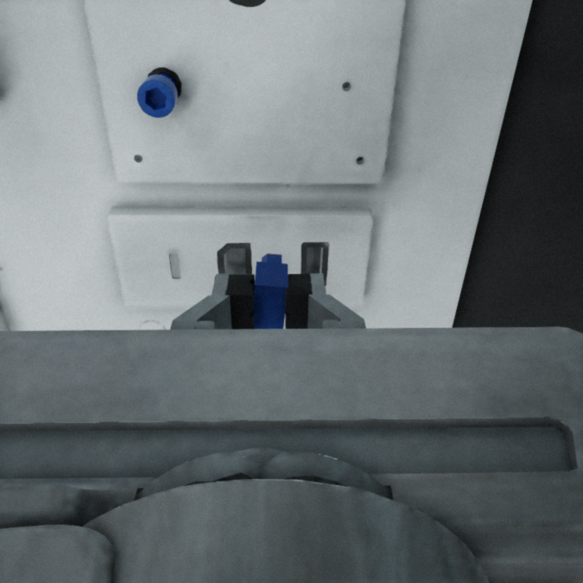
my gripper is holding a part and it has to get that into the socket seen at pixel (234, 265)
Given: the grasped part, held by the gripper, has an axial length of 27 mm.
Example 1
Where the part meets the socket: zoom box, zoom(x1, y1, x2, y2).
zoom(180, 170, 340, 330)
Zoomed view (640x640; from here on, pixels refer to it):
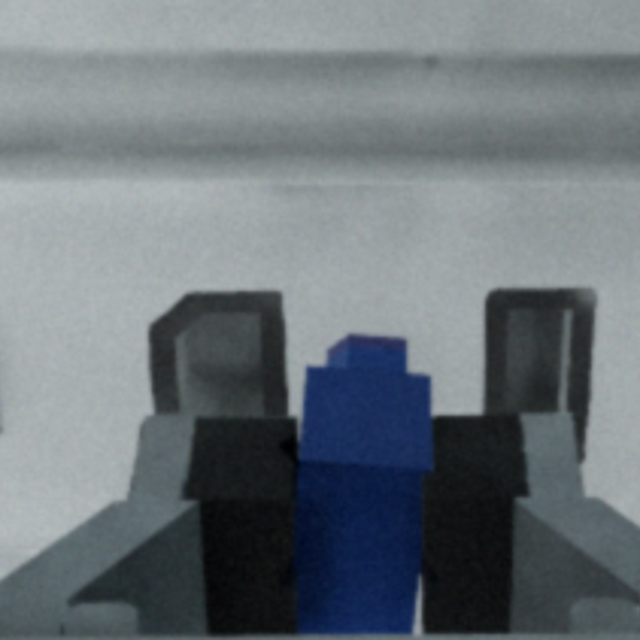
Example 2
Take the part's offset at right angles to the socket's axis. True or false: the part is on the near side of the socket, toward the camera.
True
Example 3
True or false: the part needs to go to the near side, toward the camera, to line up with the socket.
False
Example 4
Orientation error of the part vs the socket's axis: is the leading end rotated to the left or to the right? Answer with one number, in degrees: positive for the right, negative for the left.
0.3
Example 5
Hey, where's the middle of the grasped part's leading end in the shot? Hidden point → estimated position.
(360, 405)
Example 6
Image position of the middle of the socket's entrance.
(219, 381)
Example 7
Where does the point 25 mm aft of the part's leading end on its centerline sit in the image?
(357, 548)
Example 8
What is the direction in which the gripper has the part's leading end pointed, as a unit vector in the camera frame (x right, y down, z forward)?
[-0.02, -0.56, 0.83]
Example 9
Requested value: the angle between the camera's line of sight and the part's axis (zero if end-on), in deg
32.2°
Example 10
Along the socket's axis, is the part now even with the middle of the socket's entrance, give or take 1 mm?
no
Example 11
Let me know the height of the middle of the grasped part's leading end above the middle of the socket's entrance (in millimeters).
25.3 mm
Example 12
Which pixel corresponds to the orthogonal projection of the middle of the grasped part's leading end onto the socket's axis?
(204, 509)
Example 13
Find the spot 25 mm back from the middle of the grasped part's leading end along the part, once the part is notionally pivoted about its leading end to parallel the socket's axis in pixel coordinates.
(358, 552)
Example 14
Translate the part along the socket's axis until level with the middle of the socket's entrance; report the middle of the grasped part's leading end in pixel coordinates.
(362, 282)
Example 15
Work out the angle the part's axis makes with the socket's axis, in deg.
1.2°
